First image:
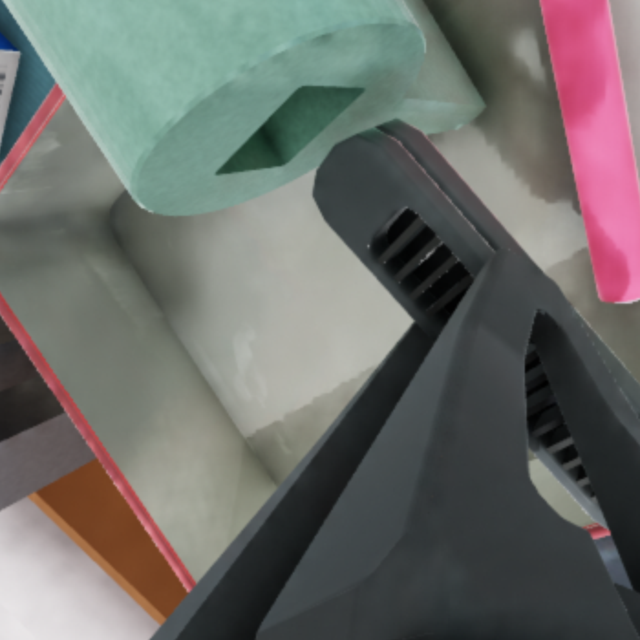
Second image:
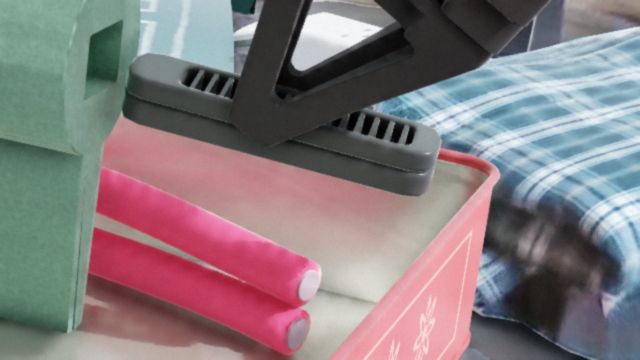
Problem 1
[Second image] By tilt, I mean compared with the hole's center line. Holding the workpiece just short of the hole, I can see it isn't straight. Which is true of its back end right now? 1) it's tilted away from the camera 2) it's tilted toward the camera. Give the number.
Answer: 1
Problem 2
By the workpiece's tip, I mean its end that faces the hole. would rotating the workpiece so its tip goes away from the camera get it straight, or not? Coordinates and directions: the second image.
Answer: yes
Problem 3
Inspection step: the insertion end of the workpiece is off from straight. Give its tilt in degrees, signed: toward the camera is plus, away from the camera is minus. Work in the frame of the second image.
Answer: 9.3°
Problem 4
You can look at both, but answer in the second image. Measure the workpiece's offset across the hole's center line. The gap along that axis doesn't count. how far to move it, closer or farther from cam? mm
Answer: closer, 5.9 mm
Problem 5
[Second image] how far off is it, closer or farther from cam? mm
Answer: farther, 5.9 mm
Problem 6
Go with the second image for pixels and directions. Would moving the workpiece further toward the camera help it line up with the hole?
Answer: Yes
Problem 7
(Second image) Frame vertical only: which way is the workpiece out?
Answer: Toward the bottom
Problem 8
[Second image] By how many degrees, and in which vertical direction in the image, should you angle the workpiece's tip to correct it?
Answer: 3.1° down
